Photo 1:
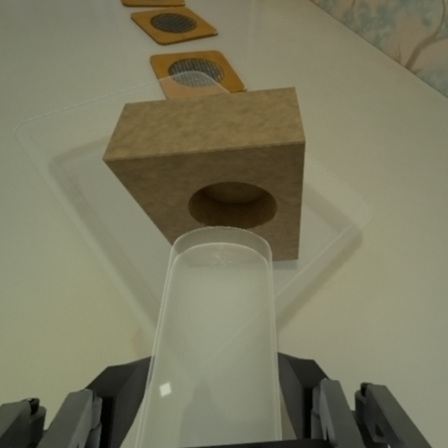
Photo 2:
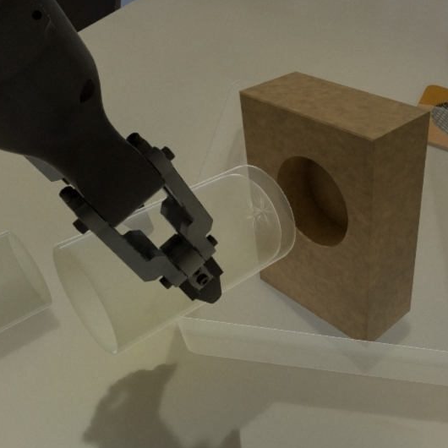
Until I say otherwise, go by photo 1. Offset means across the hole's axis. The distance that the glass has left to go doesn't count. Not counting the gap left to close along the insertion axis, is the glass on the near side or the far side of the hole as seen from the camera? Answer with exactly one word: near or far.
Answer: near
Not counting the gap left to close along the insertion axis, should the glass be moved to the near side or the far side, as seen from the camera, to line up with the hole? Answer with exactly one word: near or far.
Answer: far
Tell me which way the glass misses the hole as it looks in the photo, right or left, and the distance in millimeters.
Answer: Left, 6.3 millimeters
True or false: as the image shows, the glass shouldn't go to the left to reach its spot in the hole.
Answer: True
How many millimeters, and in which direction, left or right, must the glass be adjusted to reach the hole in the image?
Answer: 6.3 mm, right
